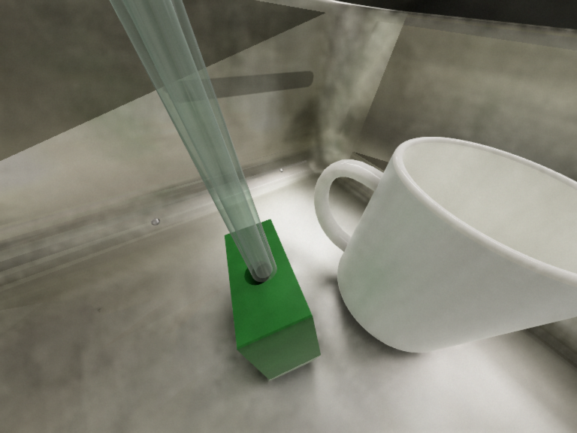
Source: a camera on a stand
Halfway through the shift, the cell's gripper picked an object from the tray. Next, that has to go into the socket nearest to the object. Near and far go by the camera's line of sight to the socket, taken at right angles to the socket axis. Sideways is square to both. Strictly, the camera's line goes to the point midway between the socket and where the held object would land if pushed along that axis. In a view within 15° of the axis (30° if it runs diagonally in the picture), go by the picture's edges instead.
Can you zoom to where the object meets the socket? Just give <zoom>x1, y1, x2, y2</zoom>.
<zoom>190, 180, 320, 310</zoom>
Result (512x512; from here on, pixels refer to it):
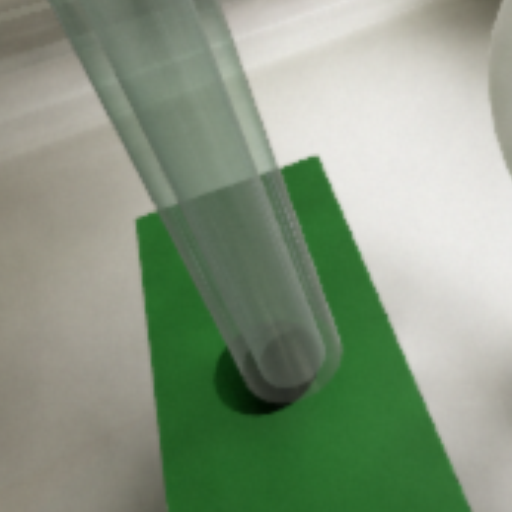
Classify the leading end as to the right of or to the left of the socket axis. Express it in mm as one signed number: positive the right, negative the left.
2.6
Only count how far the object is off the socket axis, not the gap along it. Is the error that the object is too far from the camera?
No
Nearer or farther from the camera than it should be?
nearer
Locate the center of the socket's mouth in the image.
[267, 365]
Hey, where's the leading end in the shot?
[292, 357]
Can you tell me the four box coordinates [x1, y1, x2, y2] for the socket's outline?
[214, 320, 319, 415]
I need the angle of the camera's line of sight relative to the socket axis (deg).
38°
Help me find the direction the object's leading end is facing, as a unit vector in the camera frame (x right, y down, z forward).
[0.17, 0.75, 0.64]
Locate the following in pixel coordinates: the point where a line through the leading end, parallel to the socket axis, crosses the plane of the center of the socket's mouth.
[301, 379]
